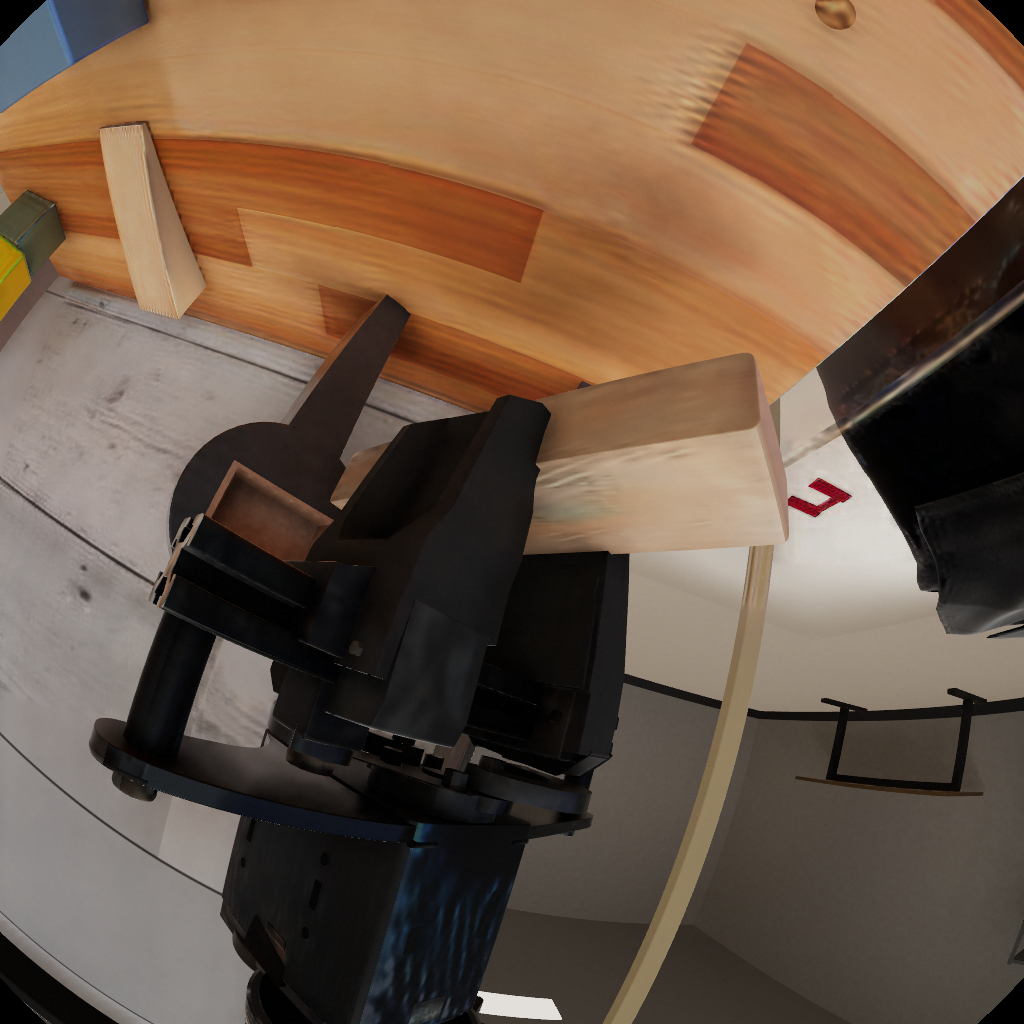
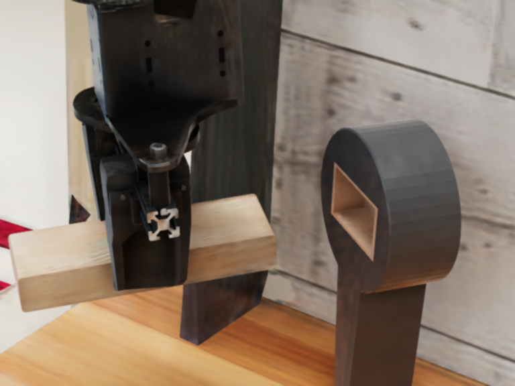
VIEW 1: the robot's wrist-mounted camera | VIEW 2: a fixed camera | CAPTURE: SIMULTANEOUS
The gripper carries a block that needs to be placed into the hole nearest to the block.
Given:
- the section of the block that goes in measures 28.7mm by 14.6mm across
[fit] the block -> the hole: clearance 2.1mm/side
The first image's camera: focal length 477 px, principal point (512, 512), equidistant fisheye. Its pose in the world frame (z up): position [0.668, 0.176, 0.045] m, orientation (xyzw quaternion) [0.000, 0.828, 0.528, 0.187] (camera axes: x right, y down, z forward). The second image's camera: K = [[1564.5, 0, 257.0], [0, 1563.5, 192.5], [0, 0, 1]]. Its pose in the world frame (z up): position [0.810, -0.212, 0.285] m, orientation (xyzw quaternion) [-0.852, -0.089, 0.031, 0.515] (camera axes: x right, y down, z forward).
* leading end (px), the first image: (381, 509)
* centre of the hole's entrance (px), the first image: (271, 525)
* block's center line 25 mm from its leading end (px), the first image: (451, 498)
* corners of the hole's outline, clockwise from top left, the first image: (238, 466), (333, 523), (307, 582), (206, 527)
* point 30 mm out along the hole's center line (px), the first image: (305, 520)
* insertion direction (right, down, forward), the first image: [-0.69, 0.06, 0.72]
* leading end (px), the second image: (267, 230)
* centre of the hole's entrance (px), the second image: (353, 210)
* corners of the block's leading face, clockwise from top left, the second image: (256, 192), (276, 234), (278, 268), (258, 226)
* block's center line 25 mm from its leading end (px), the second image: (199, 242)
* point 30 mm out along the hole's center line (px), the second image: (273, 223)
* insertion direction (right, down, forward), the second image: [0.93, -0.14, 0.34]
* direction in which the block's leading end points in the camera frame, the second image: [0.97, -0.17, 0.19]
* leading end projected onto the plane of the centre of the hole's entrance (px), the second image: (330, 220)
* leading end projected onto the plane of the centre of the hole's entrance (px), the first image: (343, 514)
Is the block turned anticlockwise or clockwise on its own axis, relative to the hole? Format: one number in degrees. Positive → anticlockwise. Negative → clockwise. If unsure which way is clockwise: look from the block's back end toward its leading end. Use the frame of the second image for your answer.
-2
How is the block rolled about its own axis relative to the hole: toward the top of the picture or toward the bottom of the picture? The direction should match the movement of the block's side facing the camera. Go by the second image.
down
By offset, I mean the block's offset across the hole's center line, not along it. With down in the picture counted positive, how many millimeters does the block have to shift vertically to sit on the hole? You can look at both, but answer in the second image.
-2.0 mm
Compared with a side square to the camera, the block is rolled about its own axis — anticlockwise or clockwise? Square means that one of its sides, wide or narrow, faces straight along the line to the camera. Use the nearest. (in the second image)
clockwise
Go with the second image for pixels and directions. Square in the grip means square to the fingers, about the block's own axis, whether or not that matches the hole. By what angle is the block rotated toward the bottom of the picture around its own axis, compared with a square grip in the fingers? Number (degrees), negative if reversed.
+2
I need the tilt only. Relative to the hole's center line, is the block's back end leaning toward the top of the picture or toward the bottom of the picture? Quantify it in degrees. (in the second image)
1° down
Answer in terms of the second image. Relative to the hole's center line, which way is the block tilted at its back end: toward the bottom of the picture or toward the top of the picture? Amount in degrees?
1° down
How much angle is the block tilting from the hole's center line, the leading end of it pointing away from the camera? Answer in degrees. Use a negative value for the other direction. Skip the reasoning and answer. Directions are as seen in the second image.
-9
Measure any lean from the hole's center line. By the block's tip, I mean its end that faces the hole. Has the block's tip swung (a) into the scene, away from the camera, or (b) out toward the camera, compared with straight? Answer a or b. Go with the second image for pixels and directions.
b
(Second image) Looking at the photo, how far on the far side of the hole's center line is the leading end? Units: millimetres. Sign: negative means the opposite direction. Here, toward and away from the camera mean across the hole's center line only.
+22.4
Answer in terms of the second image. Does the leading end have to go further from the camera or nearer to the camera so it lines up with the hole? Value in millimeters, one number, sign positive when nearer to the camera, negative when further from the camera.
+22.4
